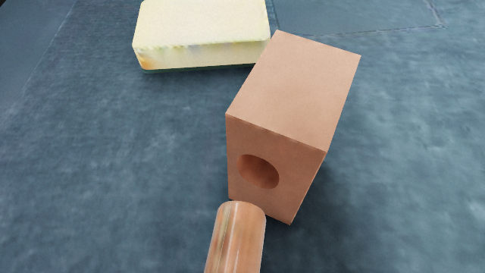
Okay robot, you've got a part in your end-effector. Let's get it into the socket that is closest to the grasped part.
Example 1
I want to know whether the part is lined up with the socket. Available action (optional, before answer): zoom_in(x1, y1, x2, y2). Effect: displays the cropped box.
zoom_in(170, 83, 360, 273)
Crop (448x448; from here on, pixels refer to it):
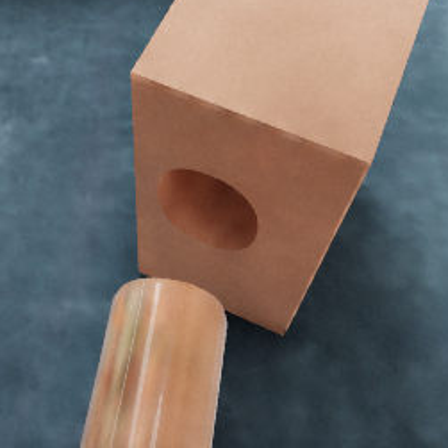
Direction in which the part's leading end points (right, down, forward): [0.17, -0.78, 0.60]
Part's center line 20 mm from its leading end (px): (150, 420)

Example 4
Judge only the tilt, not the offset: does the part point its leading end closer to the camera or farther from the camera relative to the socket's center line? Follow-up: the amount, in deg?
Farther, 6 degrees

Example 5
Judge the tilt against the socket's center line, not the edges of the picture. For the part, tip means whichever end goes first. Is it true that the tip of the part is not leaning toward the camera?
Yes
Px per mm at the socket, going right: 4.8
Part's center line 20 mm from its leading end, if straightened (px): (122, 413)
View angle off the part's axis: 67 degrees

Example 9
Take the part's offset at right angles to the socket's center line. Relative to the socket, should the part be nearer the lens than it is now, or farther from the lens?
Farther

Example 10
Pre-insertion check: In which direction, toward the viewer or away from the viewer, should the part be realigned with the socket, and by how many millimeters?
Away from the viewer, 5 mm

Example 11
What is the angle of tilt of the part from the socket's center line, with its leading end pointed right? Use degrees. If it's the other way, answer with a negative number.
-14
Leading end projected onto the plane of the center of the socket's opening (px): (219, 205)
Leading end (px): (170, 309)
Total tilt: 15 degrees
